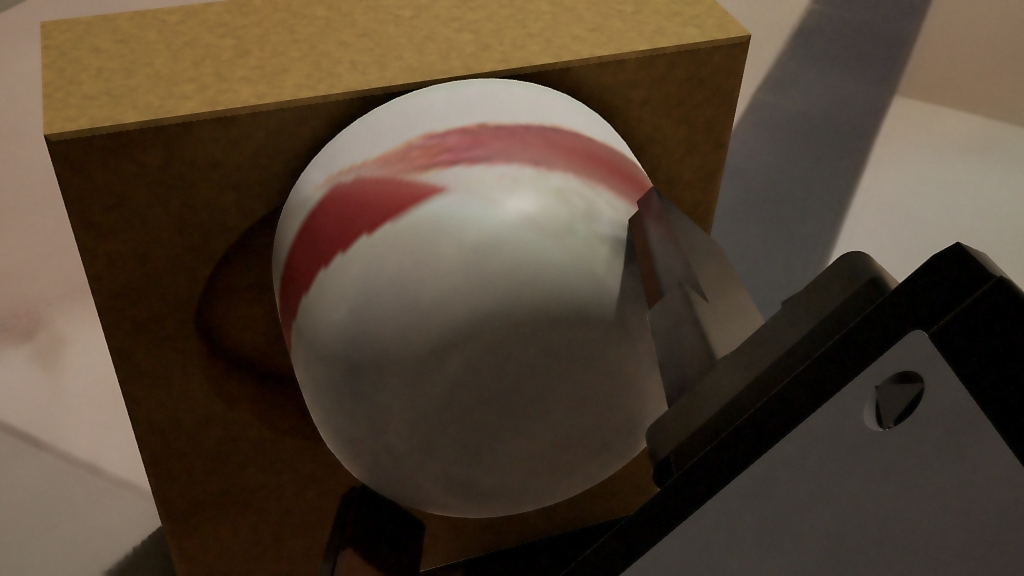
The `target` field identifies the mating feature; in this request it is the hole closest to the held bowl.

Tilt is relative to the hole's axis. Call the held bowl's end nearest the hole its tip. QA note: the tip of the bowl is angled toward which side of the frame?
Right
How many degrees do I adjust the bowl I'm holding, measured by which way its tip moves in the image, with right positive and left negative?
-2°
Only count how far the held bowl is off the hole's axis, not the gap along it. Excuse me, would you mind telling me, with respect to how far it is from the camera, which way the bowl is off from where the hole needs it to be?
Too near the camera
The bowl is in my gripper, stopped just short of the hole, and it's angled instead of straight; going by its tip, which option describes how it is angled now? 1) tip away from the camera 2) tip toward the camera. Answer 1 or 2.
1
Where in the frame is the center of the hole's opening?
(377, 318)
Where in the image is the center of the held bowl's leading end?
(463, 247)
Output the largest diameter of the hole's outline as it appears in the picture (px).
361
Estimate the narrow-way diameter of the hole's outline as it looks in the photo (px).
258
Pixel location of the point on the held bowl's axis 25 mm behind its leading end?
(496, 325)
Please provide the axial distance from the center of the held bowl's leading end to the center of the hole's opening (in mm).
8.5
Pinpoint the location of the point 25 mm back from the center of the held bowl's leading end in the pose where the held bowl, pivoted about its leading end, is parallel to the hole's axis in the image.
(503, 327)
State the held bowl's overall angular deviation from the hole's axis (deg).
4
